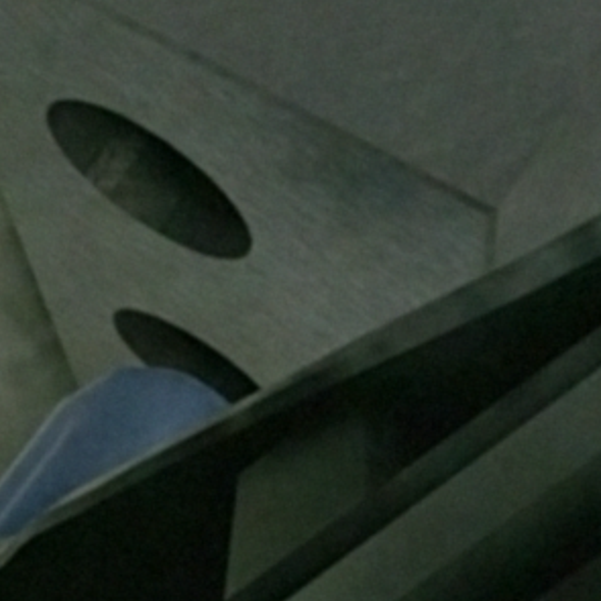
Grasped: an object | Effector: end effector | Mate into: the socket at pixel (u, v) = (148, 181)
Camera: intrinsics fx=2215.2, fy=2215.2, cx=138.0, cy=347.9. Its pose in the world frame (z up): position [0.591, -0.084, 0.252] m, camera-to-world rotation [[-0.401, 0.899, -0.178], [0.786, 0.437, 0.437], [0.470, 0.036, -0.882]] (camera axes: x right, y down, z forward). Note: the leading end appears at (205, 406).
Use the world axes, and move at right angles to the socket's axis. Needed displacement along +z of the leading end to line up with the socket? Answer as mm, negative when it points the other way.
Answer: -7.9
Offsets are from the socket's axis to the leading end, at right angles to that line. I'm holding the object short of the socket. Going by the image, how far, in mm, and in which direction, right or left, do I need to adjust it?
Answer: 15.9 mm, left
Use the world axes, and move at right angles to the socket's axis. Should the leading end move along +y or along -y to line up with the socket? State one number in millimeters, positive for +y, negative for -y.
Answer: -13.6
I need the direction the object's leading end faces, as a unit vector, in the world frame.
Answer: [-0.97, 0.26, -0.02]
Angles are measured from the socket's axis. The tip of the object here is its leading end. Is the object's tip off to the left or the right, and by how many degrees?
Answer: The right, 2.0°
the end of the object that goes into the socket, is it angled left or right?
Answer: right
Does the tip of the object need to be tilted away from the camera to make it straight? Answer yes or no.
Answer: no
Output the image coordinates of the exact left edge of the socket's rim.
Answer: (46, 109)
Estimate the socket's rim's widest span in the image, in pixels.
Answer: 249 px
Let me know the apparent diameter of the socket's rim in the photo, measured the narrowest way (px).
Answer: 81 px
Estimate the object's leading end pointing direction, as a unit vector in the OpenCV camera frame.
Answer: [0.58, -0.76, 0.30]
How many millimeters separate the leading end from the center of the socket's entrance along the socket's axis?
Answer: 14.6 mm
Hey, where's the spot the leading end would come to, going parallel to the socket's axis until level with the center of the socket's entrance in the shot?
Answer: (294, 278)
